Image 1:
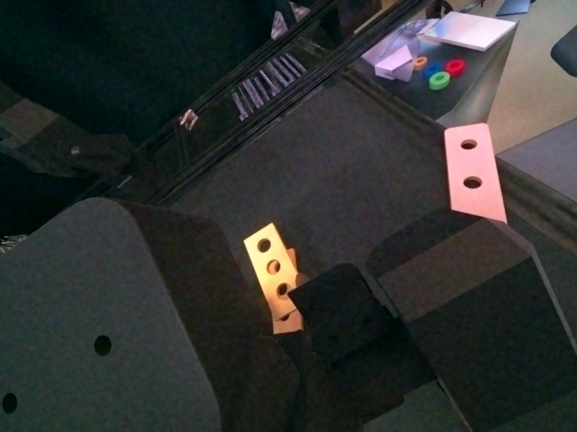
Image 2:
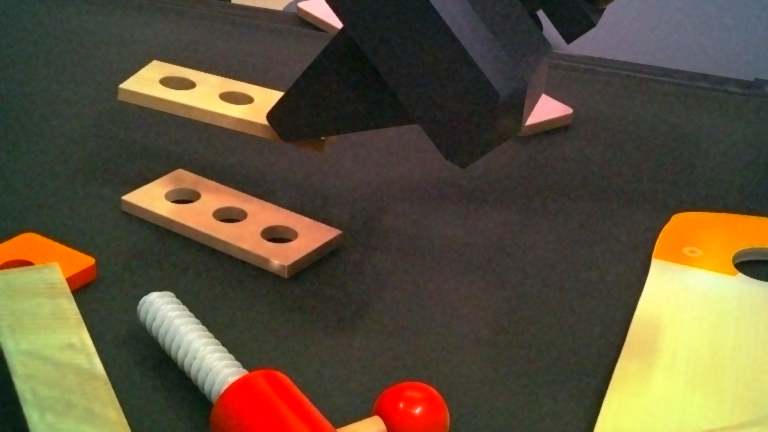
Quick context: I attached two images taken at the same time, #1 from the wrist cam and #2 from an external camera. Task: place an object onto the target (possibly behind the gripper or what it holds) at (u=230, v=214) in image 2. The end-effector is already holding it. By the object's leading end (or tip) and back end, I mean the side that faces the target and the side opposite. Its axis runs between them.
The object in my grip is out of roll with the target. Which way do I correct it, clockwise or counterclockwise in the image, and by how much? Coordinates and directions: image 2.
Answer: Clockwise, by 19°.
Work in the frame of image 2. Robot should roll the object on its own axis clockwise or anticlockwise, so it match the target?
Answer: clockwise
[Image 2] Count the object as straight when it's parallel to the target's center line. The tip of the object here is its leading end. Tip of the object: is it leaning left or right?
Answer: Left.
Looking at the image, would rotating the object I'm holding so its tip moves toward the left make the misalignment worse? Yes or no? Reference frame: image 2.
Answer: Yes
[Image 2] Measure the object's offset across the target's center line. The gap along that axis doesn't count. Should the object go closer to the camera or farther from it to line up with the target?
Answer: Closer
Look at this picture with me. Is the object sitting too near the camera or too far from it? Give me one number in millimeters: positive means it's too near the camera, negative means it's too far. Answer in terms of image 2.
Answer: -13.6 mm
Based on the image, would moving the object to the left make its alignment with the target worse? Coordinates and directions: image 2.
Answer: No
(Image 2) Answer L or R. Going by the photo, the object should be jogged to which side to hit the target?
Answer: L
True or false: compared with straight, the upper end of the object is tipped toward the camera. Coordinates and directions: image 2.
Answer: False
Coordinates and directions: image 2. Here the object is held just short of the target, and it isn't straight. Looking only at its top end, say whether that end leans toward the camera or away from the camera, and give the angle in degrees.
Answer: Away from the camera, 2°
